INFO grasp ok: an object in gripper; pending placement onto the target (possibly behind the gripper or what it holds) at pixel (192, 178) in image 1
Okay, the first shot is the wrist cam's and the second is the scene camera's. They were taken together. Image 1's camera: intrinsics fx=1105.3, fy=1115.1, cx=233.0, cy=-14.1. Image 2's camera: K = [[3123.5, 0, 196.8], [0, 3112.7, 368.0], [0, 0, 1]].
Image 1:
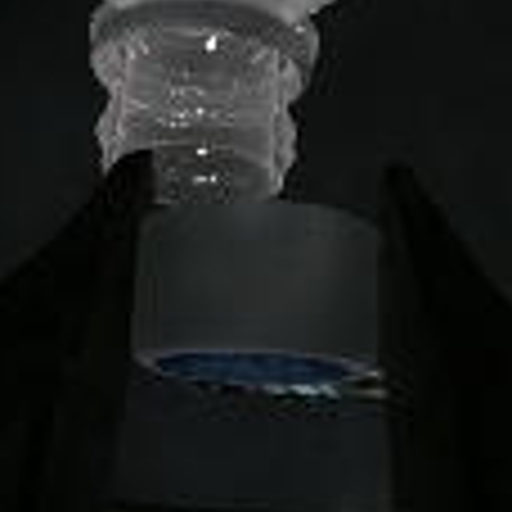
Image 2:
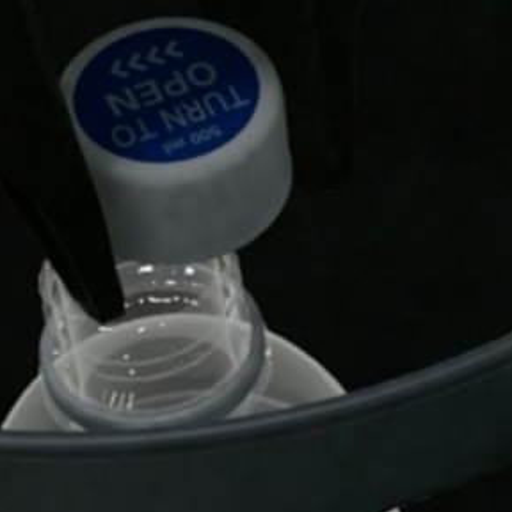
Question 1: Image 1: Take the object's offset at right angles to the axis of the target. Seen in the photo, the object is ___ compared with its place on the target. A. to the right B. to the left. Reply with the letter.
A
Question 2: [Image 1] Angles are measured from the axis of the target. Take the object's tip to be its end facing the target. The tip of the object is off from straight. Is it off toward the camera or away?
toward
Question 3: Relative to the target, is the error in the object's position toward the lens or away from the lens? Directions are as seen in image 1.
Toward the lens
